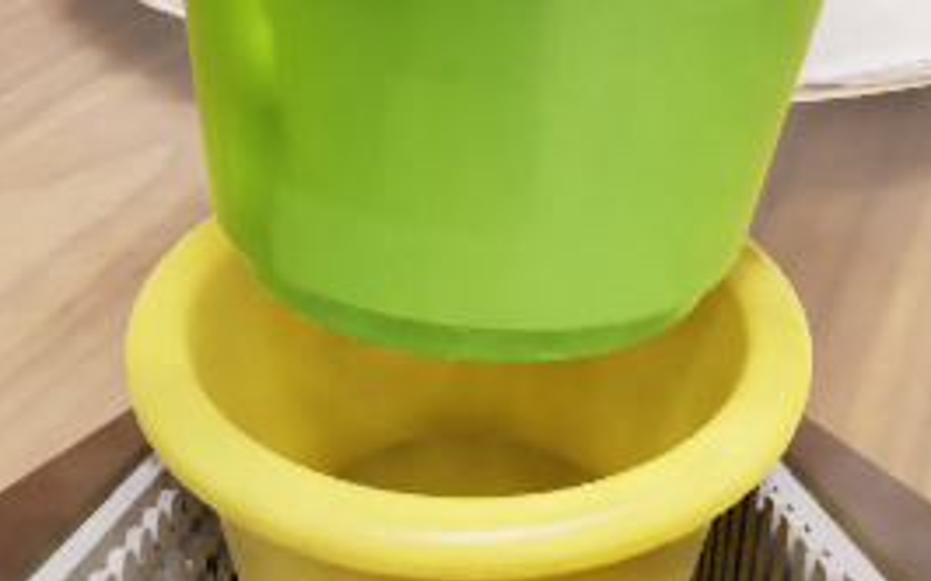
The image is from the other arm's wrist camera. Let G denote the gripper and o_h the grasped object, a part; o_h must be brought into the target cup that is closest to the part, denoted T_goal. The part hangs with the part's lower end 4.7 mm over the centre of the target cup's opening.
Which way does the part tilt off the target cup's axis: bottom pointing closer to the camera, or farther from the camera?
closer
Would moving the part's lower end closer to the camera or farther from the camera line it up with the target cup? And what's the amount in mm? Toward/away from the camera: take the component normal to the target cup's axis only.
closer, 0.7 mm
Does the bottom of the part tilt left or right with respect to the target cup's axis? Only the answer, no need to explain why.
left
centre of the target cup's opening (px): (467, 298)
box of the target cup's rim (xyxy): [183, 164, 753, 490]
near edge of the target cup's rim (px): (463, 494)
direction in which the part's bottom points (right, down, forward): [-0.07, 0.74, 0.66]
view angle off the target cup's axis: 57 deg
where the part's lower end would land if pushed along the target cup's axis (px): (472, 294)
